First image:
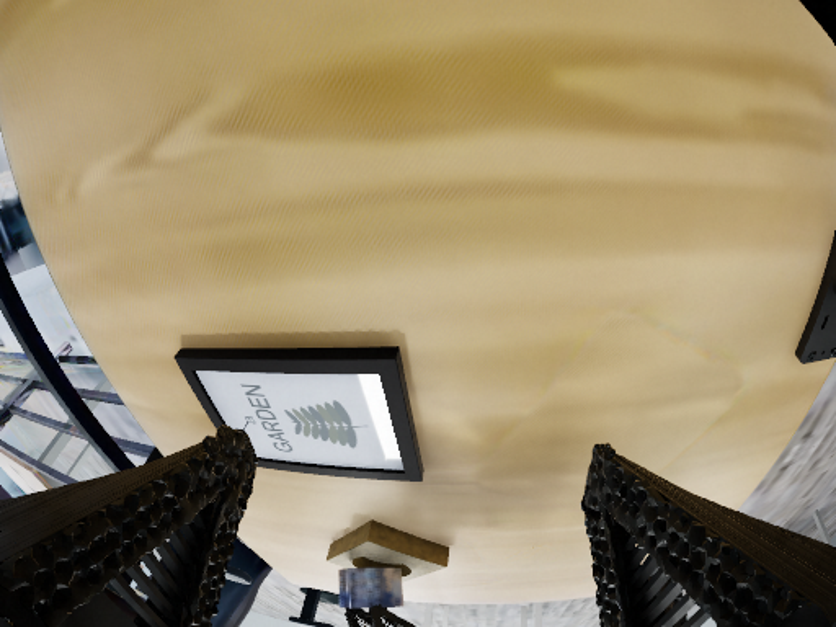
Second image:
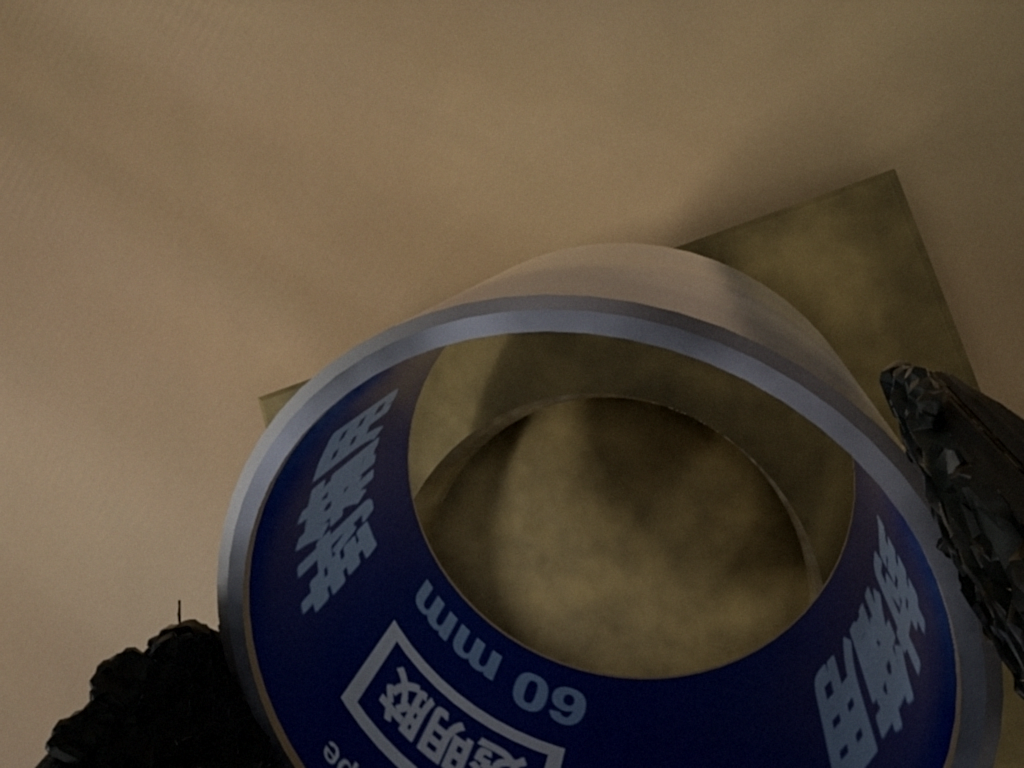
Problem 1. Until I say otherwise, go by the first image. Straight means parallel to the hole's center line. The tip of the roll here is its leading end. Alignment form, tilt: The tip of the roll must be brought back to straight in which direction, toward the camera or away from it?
The tip must be brought back 13° away from the camera.
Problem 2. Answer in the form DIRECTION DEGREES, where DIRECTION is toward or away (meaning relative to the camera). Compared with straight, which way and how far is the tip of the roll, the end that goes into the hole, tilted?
toward 13
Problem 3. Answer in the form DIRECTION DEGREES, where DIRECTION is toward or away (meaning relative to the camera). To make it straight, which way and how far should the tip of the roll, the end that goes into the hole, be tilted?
away 13
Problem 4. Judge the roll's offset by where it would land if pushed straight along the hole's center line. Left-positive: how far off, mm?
14.8 mm
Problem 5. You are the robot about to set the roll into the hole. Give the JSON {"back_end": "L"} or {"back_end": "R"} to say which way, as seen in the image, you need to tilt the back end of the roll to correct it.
{"back_end": "L"}
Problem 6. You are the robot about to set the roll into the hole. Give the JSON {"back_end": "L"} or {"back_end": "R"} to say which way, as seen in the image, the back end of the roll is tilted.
{"back_end": "R"}
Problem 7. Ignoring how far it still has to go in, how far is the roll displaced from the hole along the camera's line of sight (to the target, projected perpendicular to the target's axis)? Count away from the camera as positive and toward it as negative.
-21.6 mm
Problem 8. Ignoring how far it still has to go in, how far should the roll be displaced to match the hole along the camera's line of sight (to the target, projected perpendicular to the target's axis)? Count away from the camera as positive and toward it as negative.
+21.6 mm
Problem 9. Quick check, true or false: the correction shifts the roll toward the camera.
False
